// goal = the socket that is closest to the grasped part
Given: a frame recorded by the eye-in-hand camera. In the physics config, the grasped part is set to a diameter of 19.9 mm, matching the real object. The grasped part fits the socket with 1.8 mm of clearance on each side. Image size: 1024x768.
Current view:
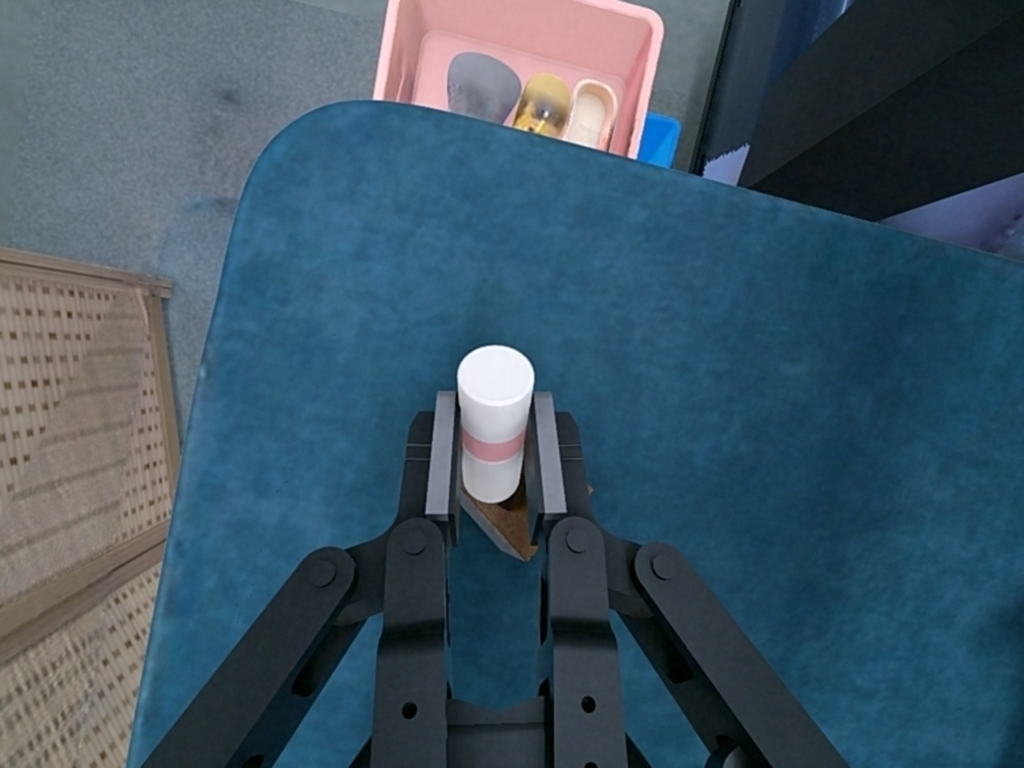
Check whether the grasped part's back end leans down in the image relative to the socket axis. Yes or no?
No

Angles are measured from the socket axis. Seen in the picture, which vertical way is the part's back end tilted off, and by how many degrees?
Up, 22°

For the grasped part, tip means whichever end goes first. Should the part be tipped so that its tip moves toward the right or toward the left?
Its tip should move toward the left.

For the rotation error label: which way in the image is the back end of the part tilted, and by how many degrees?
Left, 7°

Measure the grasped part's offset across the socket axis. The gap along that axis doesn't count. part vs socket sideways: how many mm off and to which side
11.6 mm, left

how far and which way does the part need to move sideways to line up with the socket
11.6 mm right
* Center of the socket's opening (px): [517, 480]
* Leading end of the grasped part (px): [491, 477]
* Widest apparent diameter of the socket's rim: 63 px
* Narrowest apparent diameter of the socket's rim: 60 px
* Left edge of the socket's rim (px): [486, 480]
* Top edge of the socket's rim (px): [517, 449]
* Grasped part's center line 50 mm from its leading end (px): [495, 395]
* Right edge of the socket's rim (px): [547, 480]
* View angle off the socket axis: 12°

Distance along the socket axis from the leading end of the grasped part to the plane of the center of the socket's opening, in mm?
Can't tell exactly from nearly end-on: probably 8 to 27 mm. A look from the side would settle it.
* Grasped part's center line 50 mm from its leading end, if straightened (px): [520, 464]
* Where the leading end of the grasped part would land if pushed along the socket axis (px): [487, 479]
